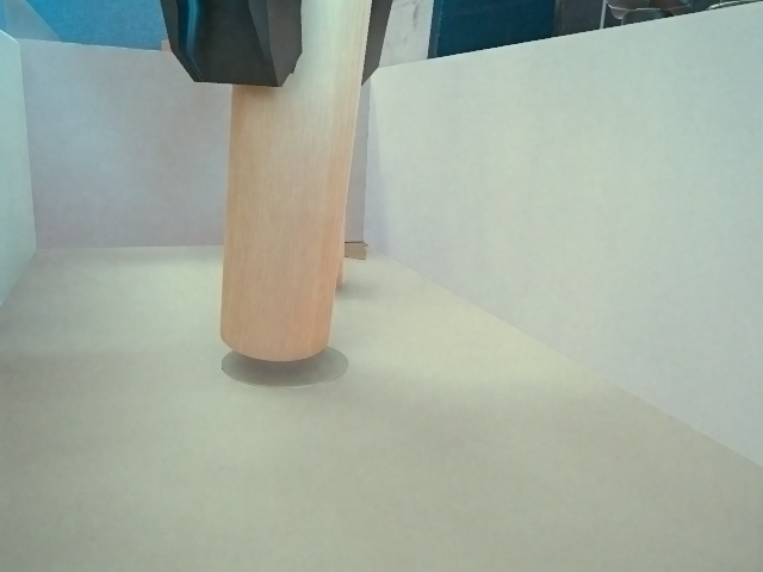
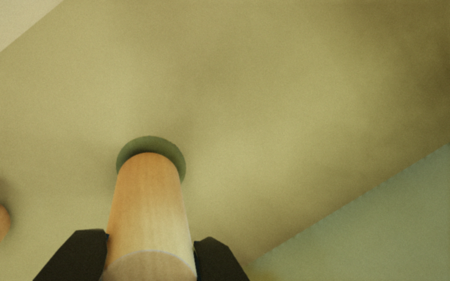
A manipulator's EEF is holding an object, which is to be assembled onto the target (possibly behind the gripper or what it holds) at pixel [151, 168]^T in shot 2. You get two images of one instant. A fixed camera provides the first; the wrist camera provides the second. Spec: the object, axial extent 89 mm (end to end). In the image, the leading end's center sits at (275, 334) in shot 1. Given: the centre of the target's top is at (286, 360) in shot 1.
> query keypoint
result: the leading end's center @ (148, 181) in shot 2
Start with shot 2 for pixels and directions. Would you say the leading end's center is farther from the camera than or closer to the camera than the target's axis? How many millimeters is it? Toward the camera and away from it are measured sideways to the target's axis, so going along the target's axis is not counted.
3.6 mm farther
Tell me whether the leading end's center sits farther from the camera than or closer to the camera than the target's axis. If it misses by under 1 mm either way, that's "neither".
farther
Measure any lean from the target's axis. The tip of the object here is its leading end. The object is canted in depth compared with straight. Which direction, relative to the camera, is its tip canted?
Away from the camera
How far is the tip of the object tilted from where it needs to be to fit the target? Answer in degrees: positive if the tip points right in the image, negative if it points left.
-5°
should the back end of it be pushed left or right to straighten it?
left
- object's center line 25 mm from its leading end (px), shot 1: (282, 248)
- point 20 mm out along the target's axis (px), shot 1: (287, 289)
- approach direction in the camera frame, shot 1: [-0.05, 0.97, 0.25]
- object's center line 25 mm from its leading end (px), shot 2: (148, 202)
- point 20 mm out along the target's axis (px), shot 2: (146, 188)
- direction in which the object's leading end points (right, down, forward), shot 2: [-0.17, -0.27, 0.95]
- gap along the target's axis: 6.7 mm
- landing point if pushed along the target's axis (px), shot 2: (150, 174)
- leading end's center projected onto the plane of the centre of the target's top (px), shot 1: (274, 357)
